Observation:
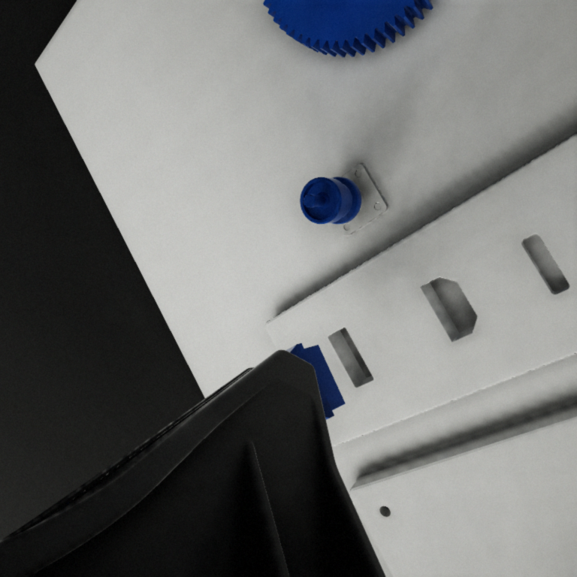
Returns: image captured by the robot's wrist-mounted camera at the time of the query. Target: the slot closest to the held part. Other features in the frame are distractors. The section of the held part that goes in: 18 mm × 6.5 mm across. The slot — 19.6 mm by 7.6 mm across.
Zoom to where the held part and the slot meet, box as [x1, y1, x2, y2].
[260, 280, 400, 420]
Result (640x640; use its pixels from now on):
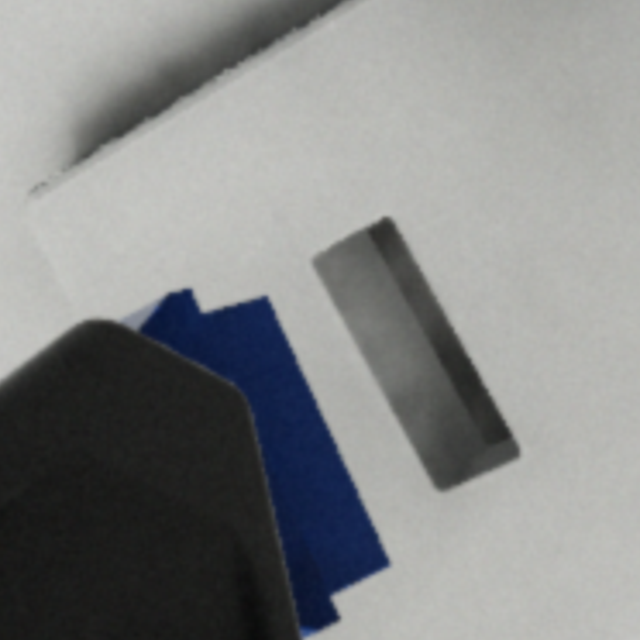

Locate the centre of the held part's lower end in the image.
[289, 447]

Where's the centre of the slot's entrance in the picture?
[413, 354]

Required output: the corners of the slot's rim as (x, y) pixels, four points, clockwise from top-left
[307, 256], [388, 213], [523, 455], [438, 494]

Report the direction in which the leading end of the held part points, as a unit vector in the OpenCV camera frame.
[0.57, -0.05, 0.82]

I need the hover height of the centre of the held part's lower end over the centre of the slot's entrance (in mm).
24.6 mm

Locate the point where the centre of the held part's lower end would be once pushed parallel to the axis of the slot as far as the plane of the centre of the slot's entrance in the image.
[435, 338]

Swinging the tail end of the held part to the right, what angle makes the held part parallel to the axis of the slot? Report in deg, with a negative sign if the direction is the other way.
6

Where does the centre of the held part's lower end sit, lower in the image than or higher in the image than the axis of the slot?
Higher

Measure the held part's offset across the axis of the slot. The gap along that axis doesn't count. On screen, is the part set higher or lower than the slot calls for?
higher

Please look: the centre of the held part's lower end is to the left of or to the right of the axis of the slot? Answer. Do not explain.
Right

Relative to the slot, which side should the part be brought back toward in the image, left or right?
Left

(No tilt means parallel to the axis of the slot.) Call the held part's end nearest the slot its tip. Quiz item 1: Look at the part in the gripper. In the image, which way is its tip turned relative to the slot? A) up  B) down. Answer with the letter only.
B

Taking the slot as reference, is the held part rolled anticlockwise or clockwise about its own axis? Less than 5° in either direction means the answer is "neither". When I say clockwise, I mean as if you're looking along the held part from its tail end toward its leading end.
neither

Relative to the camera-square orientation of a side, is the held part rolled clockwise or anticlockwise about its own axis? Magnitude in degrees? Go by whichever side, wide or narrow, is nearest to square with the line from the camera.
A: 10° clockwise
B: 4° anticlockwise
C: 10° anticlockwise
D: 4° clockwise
B
